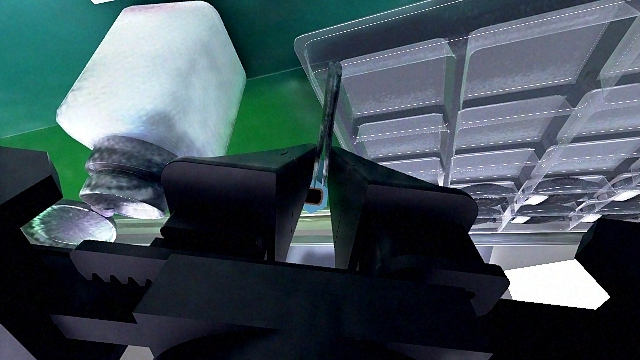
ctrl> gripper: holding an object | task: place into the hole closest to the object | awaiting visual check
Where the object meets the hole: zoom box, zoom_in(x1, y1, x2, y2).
zoom_in(280, 150, 380, 250)
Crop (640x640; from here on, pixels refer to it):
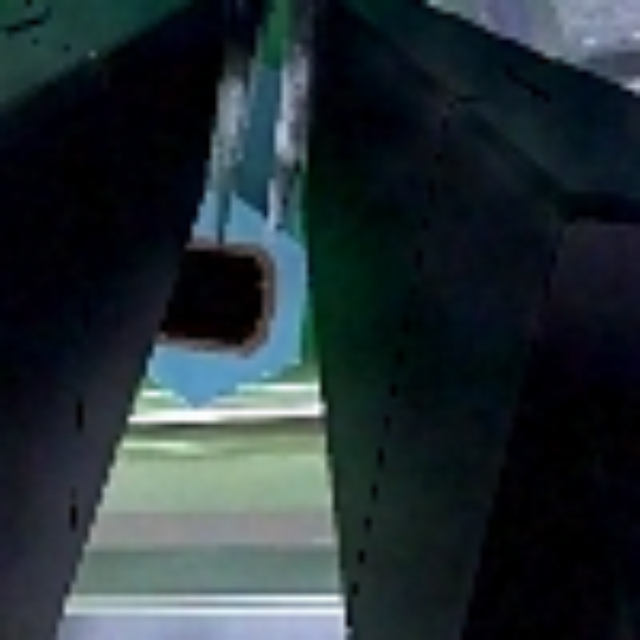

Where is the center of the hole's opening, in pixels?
x=207, y=295

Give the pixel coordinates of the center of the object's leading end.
x=244, y=241

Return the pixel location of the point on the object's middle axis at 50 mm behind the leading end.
x=264, y=95

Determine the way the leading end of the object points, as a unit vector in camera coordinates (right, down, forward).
[-0.04, 0.28, 0.96]

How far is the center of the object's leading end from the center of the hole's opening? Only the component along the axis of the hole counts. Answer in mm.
Can't tell exactly from nearly end-on: probably 1 to 24 mm. A look from the side would settle it.

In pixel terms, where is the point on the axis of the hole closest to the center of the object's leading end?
x=205, y=298

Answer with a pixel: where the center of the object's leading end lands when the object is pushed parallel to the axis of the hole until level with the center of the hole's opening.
x=244, y=240

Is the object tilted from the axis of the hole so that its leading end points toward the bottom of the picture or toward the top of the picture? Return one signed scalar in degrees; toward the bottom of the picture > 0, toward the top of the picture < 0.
15

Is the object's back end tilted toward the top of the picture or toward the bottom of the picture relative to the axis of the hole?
up

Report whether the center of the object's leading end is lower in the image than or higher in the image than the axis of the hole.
higher

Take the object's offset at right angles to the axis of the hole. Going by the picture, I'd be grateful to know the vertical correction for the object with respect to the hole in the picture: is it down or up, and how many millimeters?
Down, 6.6 mm

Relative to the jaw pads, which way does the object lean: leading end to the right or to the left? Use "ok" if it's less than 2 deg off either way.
ok

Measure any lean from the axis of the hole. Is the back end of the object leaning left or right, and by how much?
Right, 2°

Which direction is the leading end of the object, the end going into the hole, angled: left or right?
left
